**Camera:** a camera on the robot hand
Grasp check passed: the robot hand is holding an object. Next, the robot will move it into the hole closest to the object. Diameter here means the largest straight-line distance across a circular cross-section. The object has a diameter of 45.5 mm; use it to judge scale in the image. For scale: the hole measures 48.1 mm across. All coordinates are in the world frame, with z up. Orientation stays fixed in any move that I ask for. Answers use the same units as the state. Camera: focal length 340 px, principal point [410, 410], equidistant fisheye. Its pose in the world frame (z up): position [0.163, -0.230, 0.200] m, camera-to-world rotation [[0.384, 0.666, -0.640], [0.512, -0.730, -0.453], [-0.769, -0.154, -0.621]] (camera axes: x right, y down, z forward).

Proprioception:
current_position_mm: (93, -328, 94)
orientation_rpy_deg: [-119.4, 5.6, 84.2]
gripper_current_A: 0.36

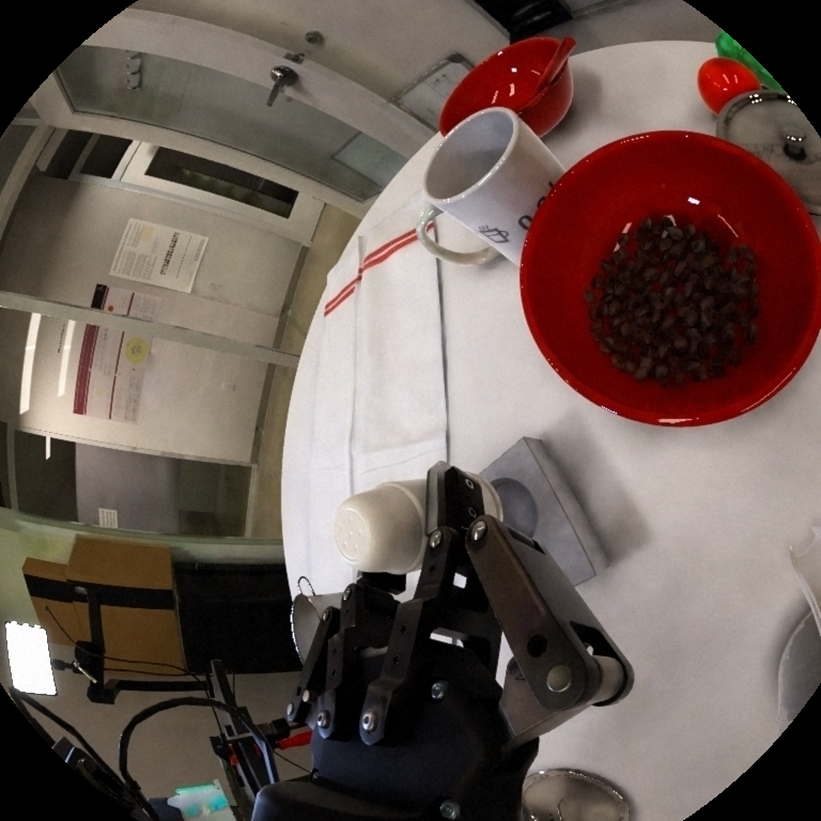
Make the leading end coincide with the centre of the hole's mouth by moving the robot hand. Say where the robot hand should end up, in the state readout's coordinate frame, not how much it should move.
(93, -334, 51)
